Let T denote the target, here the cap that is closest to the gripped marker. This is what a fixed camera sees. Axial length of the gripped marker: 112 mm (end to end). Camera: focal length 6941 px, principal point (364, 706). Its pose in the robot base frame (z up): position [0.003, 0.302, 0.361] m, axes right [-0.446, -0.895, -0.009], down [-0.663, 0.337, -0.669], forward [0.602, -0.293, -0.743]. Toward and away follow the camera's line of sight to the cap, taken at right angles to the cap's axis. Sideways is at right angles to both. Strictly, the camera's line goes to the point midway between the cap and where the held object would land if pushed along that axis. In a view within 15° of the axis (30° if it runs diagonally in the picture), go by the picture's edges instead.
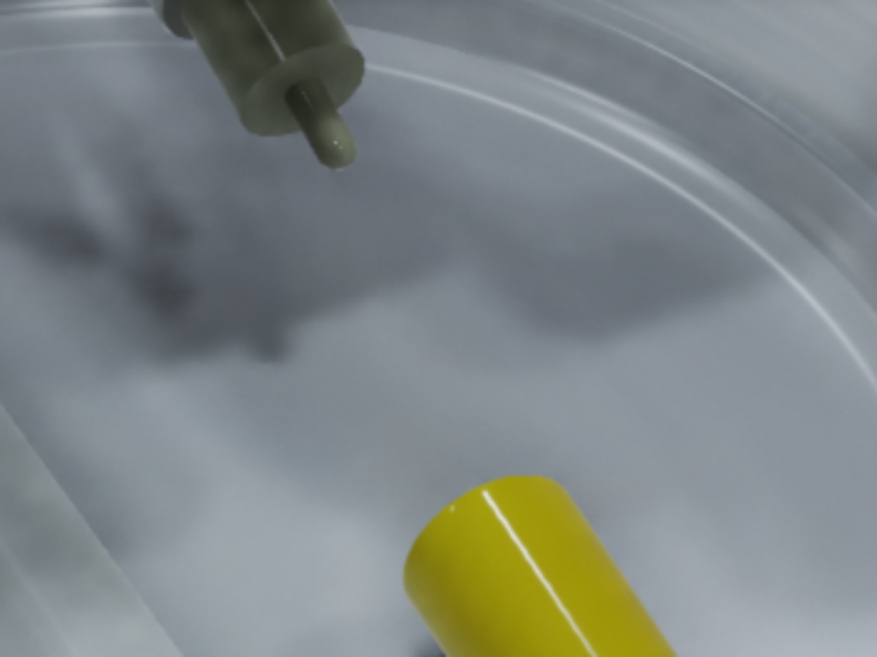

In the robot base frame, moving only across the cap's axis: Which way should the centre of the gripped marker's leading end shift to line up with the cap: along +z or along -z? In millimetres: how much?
-z, 5.5 mm
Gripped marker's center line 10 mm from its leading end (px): (290, 69)
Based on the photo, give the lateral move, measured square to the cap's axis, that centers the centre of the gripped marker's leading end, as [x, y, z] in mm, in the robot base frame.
[0.2, 5.6, -5.5]
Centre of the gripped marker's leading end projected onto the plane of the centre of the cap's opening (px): (556, 471)
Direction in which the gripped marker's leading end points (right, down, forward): [0.43, 0.79, -0.45]
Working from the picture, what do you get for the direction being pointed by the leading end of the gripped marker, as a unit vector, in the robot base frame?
[-0.98, 0.01, -0.20]
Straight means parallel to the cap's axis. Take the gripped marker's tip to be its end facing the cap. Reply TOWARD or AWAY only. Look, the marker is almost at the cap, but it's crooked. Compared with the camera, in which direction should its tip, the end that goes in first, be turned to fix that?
TOWARD
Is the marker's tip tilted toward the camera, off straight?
No.
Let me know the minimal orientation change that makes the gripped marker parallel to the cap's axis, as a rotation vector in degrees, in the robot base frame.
[0, 9, 1]
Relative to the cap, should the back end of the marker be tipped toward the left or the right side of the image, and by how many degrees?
Toward the left side, 4 degrees
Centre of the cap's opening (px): (487, 545)
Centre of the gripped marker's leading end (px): (345, 165)
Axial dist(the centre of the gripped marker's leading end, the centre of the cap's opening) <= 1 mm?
No
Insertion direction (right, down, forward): [0.45, 0.69, -0.57]
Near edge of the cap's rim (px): (456, 500)
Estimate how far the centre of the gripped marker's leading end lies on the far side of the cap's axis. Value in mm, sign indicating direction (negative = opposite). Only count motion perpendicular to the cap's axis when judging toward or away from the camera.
-2.8
